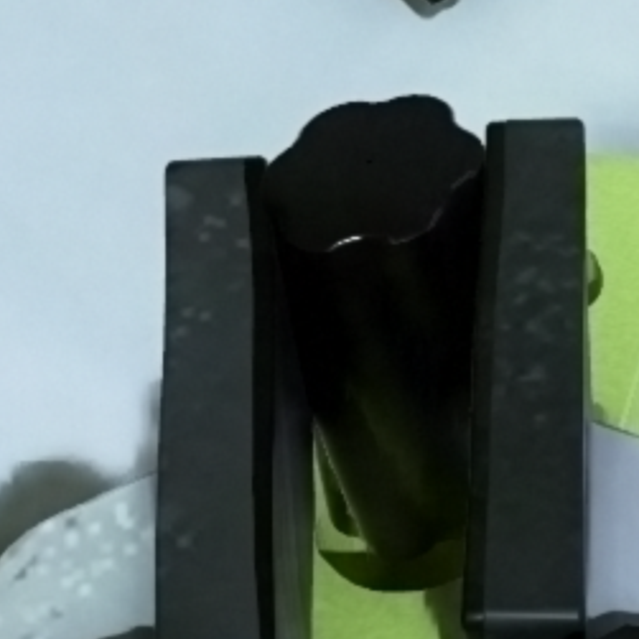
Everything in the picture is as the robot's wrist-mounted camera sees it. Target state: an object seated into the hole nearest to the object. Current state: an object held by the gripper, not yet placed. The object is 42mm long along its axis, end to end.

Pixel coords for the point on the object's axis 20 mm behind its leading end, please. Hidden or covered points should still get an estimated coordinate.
(392, 349)
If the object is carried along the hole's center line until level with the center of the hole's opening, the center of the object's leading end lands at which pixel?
(421, 512)
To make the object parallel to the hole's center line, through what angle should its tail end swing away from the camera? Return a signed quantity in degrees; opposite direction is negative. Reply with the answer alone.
13
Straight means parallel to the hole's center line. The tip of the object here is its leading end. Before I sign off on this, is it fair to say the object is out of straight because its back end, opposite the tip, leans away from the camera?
No
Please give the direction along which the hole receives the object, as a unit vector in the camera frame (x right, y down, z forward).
[0.09, 0.85, 0.53]
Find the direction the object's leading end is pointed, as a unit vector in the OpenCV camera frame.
[0.05, 0.71, 0.70]
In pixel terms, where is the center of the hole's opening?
(416, 512)
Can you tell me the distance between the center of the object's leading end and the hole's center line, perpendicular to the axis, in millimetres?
0
